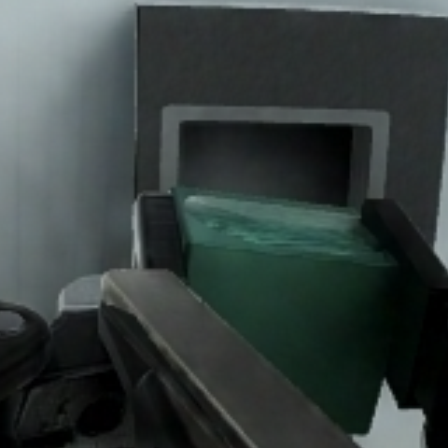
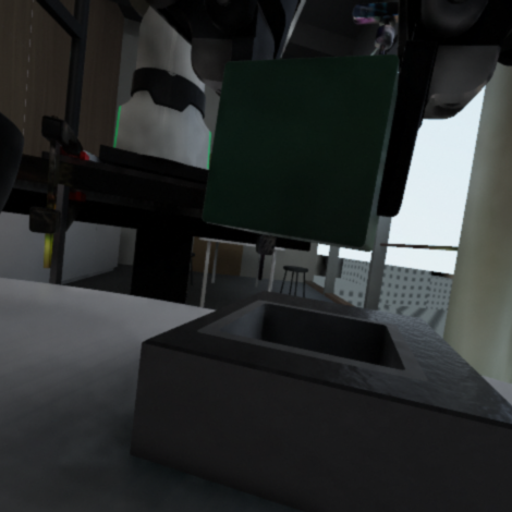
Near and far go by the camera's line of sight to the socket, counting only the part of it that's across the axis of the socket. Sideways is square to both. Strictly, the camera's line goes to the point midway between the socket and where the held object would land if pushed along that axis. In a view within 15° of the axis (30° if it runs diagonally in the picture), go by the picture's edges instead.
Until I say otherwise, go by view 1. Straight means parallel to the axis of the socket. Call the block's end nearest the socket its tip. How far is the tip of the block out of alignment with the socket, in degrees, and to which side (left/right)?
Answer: 2 degrees, left
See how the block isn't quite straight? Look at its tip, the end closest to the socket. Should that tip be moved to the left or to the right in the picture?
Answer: Right
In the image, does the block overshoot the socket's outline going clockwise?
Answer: Yes.
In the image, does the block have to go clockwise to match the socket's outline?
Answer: No.
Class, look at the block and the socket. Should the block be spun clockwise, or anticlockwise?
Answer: anticlockwise
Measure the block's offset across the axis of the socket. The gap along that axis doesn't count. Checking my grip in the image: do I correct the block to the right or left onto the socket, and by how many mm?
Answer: Right, 10 mm
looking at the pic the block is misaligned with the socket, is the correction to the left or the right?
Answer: to the right
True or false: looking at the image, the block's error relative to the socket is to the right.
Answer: False
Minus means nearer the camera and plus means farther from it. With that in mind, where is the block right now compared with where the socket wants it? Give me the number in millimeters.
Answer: +3 mm
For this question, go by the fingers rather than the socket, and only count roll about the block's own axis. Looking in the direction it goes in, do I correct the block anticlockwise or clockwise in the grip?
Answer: anticlockwise
